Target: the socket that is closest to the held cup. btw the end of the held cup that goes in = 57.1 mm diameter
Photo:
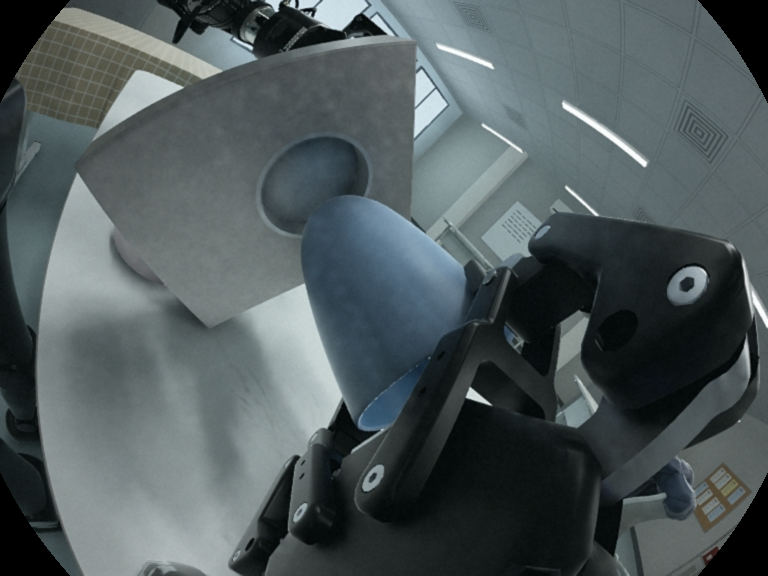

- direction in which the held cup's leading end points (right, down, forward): [-0.46, -0.68, 0.57]
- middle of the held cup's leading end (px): [340, 228]
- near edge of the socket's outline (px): [290, 147]
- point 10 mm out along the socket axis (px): [323, 199]
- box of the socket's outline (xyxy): [260, 136, 368, 234]
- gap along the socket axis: 3.2 mm
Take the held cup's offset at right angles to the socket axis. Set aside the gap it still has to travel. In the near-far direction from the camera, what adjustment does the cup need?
Move it nearer the camera.
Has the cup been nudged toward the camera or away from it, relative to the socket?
Away from it
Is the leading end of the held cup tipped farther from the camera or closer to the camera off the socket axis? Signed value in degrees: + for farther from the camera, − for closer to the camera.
5
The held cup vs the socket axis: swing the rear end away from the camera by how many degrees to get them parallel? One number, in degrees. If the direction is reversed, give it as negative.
5
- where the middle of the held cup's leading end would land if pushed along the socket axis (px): [338, 225]
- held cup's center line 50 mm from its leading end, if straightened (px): [378, 288]
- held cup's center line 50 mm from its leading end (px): [376, 283]
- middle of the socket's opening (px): [317, 189]
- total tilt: 5°
